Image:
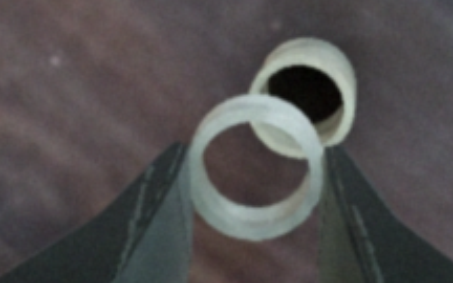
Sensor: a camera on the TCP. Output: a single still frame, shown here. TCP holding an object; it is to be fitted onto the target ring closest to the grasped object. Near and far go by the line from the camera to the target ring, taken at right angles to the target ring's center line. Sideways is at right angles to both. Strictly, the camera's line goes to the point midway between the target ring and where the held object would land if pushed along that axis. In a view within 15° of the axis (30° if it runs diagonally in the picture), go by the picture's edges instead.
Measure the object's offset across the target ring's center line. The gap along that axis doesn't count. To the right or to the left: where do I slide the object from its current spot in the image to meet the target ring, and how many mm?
To the right, 4.2 mm

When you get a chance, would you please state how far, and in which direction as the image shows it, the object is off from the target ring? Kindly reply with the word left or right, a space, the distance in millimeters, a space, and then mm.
left 4.2 mm

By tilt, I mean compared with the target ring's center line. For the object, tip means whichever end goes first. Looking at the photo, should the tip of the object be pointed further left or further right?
It should be pointed further right.

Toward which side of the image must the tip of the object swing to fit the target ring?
Right

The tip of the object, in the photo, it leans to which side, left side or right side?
left
